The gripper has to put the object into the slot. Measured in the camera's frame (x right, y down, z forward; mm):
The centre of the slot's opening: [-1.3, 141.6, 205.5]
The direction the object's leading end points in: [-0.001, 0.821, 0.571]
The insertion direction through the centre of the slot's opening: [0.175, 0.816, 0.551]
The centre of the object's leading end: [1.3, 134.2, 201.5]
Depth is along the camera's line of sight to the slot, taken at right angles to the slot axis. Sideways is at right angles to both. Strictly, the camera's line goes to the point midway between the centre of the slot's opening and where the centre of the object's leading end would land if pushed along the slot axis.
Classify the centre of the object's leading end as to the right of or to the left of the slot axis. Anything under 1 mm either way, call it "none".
right

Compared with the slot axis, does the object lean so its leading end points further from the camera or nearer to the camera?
further

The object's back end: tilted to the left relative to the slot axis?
no
